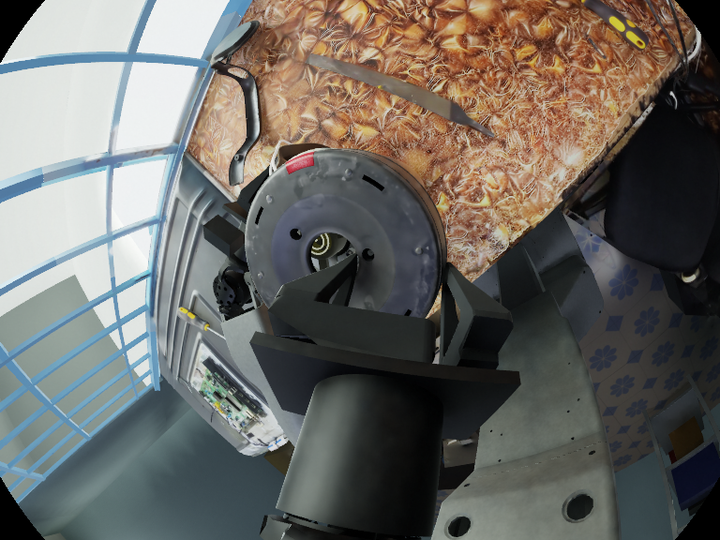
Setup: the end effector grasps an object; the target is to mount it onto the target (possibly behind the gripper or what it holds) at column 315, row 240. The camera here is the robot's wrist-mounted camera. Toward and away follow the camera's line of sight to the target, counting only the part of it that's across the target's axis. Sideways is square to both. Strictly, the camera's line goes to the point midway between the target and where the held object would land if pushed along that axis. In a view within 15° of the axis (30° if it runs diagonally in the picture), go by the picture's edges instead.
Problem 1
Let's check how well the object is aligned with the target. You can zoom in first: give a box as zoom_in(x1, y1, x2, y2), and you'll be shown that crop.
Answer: zoom_in(170, 50, 500, 380)
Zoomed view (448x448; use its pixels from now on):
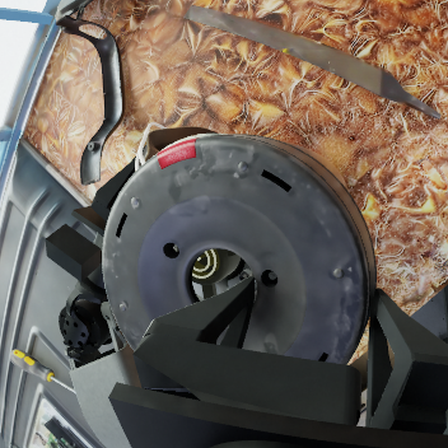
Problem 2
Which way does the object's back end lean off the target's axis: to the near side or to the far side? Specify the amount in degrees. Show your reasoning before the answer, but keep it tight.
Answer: Leading end at x=236, y=273
30 mm back along its center line: x=213, y=290
If it were straight, that would be at x=211, y=293
The difference has a component of 3.7 px to the near side
At about 1.61 px/mm, that's 3.7 / 1.61 = 2.3 mm
Its back end leans asin(2.3 / 30) = 4° that way, so its leading end points to the far side
Answer: 4° to the near side
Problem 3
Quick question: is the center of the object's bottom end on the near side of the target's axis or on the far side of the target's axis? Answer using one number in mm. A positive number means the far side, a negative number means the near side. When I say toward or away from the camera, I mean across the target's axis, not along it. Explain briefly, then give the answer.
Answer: Leading end at x=236, y=273, target at x=198, y=258
Gap along the axis ≈ 10.2 mm
Pushed straight on, it lands at x=244, y=268
Its miss has a component of 33.0 px to the near side
Scale that way ≈ 1.39 px/mm
Offset = 33.0 / 1.39 = 23.7 mm
Answer: -23.7
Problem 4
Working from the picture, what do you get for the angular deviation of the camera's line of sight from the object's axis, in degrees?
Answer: 28
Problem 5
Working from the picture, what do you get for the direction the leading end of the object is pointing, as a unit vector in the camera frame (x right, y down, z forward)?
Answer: [0.33, -0.34, 0.88]
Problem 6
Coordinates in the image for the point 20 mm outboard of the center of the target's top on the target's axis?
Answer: x=180, y=269
